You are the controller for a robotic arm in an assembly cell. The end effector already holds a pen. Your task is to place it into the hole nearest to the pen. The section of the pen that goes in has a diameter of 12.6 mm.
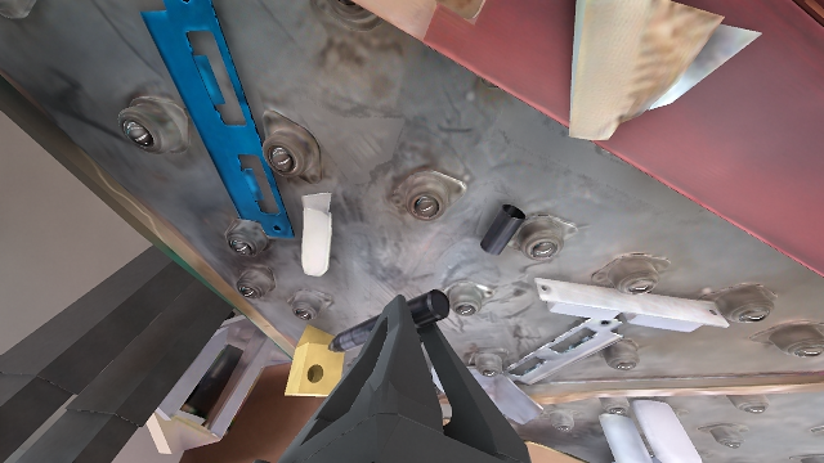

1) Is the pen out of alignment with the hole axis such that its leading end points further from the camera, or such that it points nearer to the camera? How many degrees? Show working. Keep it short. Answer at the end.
If it were straight, the pen would be seen about 22° from end-on
It's seen about 22° from end-on
Its tail end leans 22 - 22 = 0°
Final answer: 0 degrees

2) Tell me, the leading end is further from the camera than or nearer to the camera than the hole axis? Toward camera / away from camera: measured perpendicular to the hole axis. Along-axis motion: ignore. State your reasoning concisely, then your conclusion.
Leading end at [329, 348], hole at [315, 373]
Gap along the axis ≈ 16.4 mm
Pushed straight in, it lands at [322, 350]
Its miss has a component of 10.1 px further from the camera
Scale that way ≈ 1.22 px/mm
Offset = 10.1 / 1.22 = 8.3 mm
Final answer: Further

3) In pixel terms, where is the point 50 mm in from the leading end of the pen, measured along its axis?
[355, 337]

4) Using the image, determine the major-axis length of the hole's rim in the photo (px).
19 px

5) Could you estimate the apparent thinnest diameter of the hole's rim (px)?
16 px

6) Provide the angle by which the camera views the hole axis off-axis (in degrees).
19 degrees

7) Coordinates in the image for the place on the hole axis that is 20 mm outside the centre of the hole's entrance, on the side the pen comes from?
[324, 371]

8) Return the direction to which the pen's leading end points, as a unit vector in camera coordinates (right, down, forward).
[-0.58, 0.45, 0.68]

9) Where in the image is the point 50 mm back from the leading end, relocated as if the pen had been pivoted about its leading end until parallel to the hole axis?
[356, 337]

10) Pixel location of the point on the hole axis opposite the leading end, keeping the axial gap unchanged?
[322, 371]

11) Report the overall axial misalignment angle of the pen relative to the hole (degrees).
0 degrees
